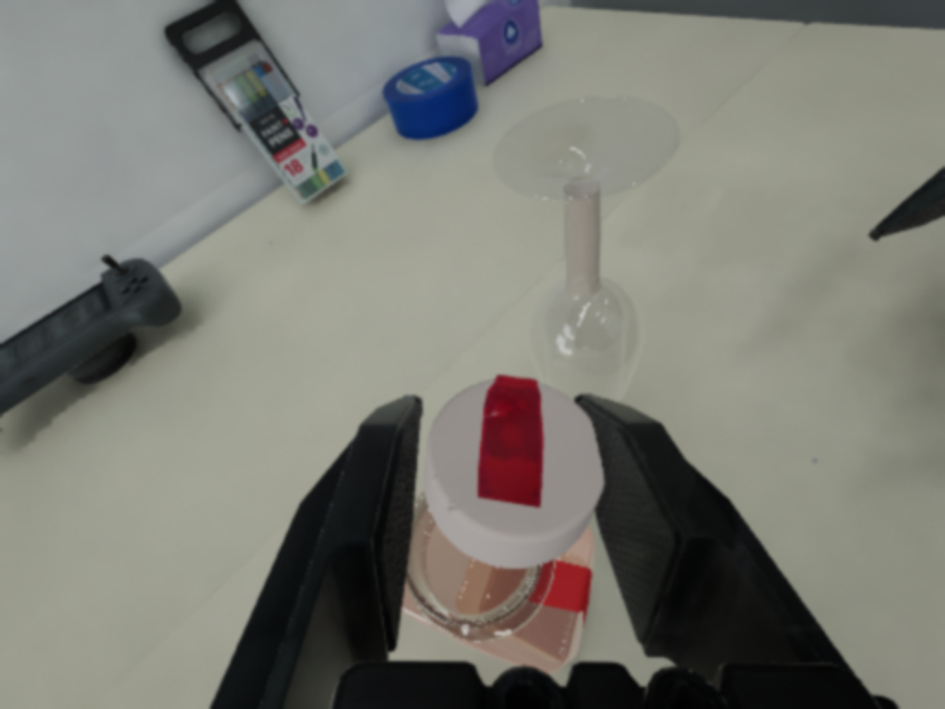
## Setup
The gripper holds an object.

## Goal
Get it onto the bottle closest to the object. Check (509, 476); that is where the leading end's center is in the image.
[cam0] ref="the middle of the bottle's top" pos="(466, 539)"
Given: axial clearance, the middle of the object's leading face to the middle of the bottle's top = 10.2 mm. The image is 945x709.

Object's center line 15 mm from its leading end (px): (516, 445)
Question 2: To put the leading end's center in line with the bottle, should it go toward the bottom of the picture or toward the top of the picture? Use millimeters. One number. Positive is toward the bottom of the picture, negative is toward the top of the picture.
11.2
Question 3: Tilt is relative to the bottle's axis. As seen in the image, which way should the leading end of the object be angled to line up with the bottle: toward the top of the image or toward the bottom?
top
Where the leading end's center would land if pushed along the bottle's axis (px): (515, 489)
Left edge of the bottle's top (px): (398, 542)
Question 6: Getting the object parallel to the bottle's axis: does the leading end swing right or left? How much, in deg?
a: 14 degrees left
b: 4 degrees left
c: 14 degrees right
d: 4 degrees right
c
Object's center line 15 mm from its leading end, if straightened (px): (499, 452)
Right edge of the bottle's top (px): (539, 535)
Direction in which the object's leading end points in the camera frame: [-0.03, 0.64, 0.76]
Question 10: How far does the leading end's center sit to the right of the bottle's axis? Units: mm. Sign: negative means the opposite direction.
12.7
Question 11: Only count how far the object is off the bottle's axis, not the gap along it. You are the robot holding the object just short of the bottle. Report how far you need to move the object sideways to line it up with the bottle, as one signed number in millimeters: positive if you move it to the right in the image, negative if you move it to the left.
-12.7 mm
